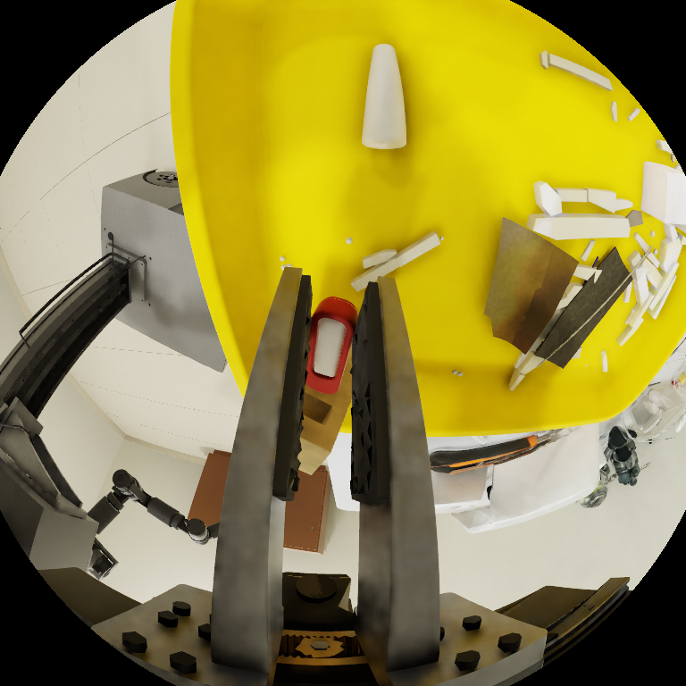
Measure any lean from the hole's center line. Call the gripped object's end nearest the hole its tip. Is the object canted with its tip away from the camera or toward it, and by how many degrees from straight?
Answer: Tip away from the camera, 8°
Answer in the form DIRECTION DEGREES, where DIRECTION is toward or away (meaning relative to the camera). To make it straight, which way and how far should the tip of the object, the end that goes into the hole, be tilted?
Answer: toward 8
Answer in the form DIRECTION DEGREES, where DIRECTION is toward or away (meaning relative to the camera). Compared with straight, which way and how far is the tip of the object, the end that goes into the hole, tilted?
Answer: away 8
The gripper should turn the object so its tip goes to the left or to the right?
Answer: So the tip goes to the left.
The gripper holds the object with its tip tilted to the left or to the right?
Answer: The tip is tilted to the right.
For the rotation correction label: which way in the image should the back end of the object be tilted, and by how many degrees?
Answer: Right, 8°
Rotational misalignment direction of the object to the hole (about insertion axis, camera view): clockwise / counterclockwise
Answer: counterclockwise
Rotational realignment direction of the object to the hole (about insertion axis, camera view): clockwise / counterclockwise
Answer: clockwise
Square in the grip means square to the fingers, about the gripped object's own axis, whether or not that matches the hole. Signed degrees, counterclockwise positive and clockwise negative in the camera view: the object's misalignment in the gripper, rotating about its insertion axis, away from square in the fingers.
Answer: -14°
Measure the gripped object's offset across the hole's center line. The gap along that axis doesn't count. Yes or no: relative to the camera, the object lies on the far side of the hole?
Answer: Yes
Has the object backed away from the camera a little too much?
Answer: Yes
